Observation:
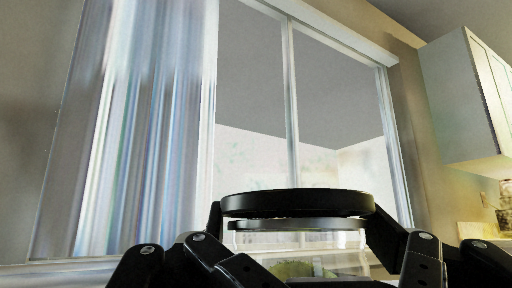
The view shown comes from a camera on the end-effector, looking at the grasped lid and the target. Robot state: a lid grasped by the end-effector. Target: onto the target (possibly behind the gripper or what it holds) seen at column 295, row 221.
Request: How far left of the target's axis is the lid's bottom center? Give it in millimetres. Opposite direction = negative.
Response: 0.1

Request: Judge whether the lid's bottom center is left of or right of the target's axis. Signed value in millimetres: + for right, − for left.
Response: -0.1
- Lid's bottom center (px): (295, 215)
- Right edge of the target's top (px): (366, 219)
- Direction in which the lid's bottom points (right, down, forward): [0.01, 0.95, -0.31]
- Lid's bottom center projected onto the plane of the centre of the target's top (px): (295, 220)
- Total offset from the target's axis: 5.2 mm
